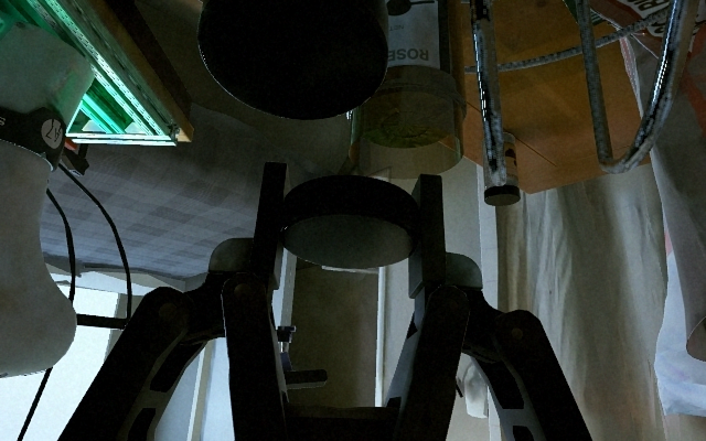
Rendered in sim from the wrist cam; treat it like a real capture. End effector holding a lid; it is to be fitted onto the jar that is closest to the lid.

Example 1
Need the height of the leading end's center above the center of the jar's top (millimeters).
34.6 mm
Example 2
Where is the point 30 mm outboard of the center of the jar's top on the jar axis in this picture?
[405, 200]
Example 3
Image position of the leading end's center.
[350, 211]
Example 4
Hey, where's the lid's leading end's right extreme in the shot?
[418, 212]
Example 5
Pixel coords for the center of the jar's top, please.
[405, 123]
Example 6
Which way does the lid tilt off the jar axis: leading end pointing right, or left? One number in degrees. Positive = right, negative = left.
0
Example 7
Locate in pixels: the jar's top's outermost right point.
[458, 124]
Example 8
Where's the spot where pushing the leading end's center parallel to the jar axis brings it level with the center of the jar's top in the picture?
[355, 121]
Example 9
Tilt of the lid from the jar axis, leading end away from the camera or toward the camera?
away
